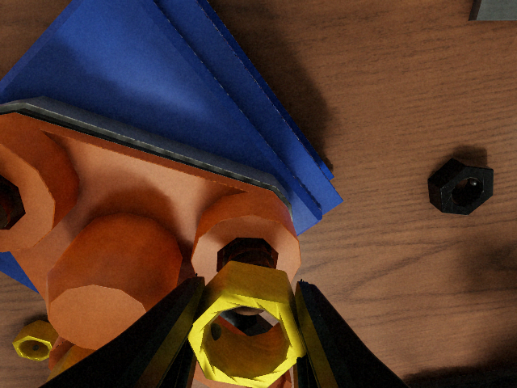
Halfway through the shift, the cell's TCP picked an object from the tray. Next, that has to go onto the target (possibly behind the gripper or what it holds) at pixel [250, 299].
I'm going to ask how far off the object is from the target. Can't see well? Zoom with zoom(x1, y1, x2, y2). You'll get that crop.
zoom(150, 218, 320, 388)
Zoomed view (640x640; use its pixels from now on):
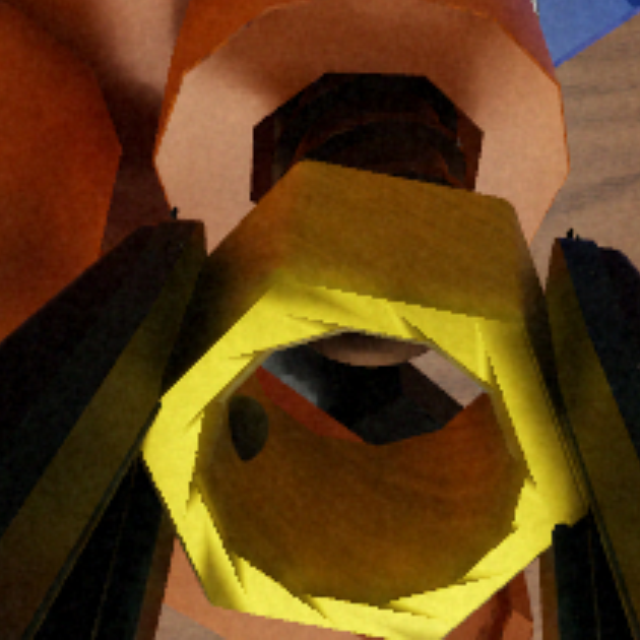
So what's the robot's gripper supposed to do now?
Swing the object's rear end 6 deg to the right and 12 deg further from the camera, pivoting on its leading end. Shift the object 2.4 mm further from the camera. Then push it straight on.
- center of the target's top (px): [378, 306]
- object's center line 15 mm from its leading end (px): [360, 461]
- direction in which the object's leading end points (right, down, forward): [0.02, -0.27, 0.96]
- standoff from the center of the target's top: 4.7 mm
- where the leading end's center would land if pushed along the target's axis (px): [368, 287]
